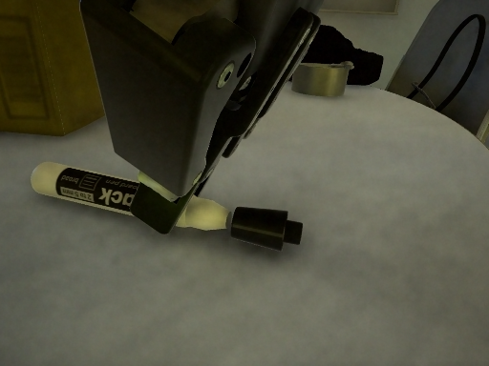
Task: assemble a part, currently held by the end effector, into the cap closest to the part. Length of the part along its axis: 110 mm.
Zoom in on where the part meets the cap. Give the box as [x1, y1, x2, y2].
[170, 180, 270, 280]
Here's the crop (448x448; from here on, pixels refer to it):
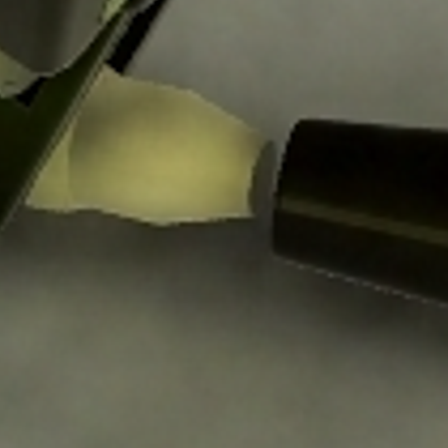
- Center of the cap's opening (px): (293, 189)
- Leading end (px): (262, 177)
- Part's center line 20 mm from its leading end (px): (89, 137)
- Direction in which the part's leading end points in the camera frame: [0.95, 0.18, -0.26]
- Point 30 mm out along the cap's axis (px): (23, 140)
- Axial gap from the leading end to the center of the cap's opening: 3 mm
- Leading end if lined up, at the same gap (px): (261, 183)
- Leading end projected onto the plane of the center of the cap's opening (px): (294, 183)
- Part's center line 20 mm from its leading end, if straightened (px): (82, 145)
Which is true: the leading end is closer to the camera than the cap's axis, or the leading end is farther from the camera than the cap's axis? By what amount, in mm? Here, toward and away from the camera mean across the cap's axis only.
Can't tell exactly from this view: somewhere between 4 mm closer and 7 mm farther. I'd look again from closer, or from another side.
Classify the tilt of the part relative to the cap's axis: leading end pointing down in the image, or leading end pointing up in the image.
Down
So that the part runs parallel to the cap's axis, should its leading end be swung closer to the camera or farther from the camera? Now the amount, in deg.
Farther, 4 deg
